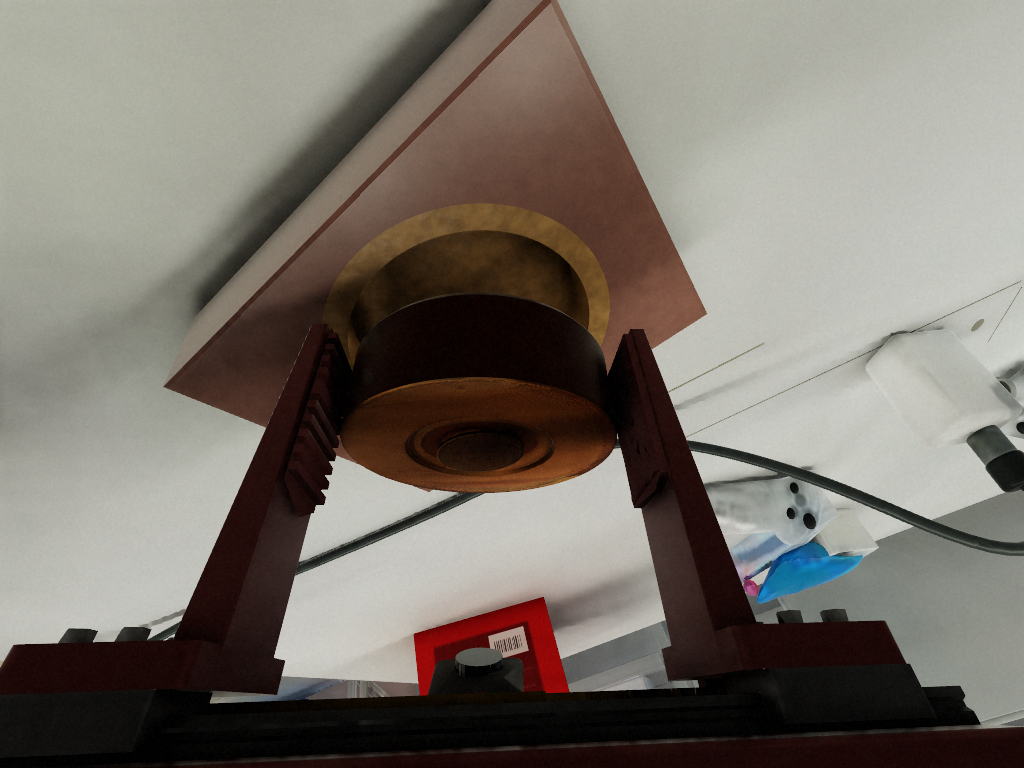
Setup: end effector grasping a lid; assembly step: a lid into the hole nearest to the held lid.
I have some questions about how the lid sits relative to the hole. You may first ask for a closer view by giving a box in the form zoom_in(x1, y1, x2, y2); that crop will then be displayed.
zoom_in(250, 30, 740, 520)
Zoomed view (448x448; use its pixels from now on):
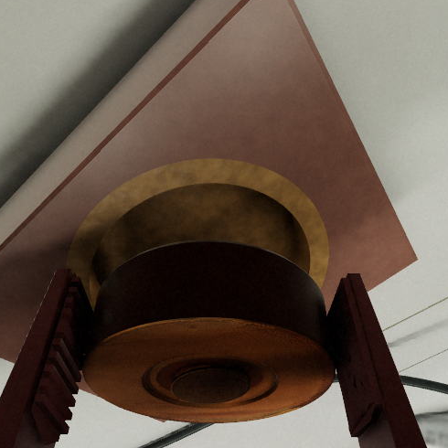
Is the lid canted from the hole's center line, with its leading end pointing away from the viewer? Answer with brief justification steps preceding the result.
If it were straight, the lid would be seen about 45° from end-on
It's seen about 56° from end-on
Its tail end leans 56 - 45 = 11° away from the viewer, so its leading end points toward the viewer
Answer: no
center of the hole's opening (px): x=206, y=287
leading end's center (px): x=212, y=312
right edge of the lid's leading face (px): x=319, y=306
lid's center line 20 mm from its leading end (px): x=211, y=362
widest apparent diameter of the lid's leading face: 217 px
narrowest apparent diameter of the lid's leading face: 123 px
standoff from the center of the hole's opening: 14.9 mm
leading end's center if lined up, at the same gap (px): x=212, y=313
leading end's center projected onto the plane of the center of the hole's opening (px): x=206, y=286
